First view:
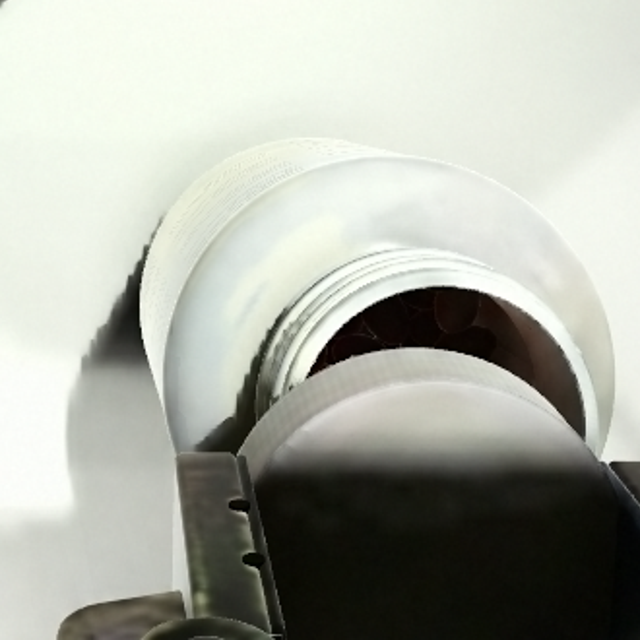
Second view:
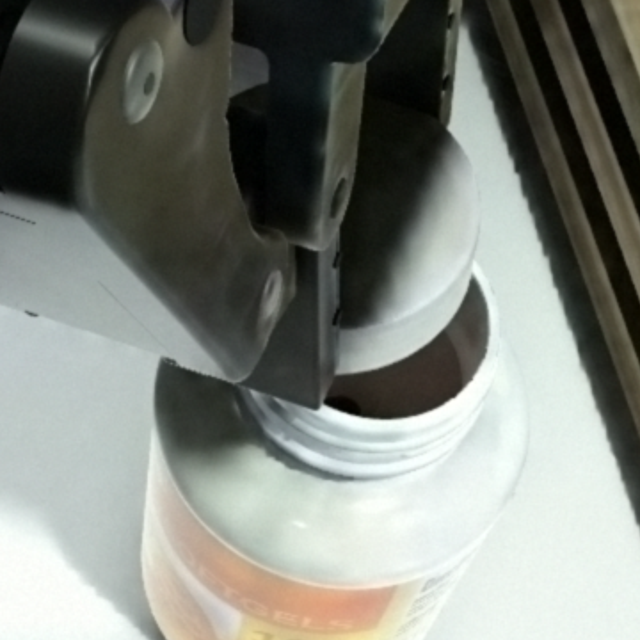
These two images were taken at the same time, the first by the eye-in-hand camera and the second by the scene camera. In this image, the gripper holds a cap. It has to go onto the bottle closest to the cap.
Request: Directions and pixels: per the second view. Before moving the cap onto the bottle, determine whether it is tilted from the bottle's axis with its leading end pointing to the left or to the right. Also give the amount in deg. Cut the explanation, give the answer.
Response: Right, 5°
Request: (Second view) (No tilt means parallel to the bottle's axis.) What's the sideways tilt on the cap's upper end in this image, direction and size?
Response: Left, 5°
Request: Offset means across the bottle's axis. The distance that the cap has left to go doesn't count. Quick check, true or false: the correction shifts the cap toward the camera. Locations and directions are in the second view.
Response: True
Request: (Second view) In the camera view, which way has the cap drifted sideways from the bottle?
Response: To the left
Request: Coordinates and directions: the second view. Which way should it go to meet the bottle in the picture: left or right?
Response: Right
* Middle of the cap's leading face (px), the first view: [407, 530]
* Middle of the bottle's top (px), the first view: [440, 429]
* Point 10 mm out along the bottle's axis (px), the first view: [464, 452]
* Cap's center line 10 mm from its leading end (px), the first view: [428, 569]
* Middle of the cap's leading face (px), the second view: [322, 245]
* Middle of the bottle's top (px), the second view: [375, 314]
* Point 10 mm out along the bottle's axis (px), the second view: [388, 275]
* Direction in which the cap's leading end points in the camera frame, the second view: [-0.11, 0.44, 0.89]
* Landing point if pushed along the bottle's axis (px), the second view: [318, 261]
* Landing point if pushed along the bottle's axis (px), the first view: [399, 520]
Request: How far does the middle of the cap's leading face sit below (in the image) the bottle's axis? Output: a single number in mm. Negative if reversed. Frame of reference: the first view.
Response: +10
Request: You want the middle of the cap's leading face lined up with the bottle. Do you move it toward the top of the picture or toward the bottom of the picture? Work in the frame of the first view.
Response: Up
